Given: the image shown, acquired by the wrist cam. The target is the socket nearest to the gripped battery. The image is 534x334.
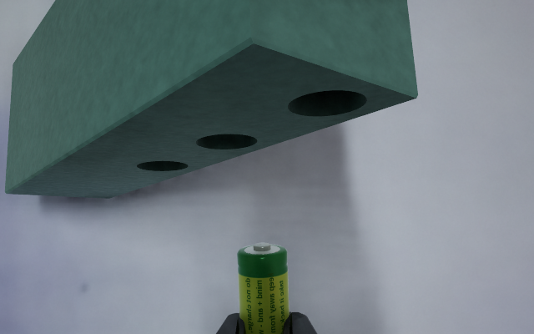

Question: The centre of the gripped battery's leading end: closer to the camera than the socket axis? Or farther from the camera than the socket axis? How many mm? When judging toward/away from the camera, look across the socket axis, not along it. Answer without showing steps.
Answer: 0 mm
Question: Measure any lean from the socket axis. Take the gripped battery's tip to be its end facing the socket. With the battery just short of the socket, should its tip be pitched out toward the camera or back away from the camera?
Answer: Back away from the camera
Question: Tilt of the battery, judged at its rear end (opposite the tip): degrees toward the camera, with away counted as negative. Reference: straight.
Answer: -15°
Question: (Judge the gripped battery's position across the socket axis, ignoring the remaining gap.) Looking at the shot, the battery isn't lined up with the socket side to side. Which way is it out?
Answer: Right
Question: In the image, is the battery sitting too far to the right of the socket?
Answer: Yes
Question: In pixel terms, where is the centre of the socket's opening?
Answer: [226, 142]
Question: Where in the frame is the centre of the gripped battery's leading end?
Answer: [261, 244]
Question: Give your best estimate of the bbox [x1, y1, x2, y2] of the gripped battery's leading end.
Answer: [236, 238, 286, 250]
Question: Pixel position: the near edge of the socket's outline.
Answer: [225, 134]
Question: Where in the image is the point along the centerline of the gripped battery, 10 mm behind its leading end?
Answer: [263, 292]
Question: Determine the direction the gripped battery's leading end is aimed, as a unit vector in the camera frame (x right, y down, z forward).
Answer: [-0.03, -1.00, -0.07]
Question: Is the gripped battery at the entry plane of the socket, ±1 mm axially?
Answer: no
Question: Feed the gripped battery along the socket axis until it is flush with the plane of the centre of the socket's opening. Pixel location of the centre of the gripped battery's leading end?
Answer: [257, 140]
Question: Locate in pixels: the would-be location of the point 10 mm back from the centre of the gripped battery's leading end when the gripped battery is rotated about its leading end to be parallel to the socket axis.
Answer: [264, 295]
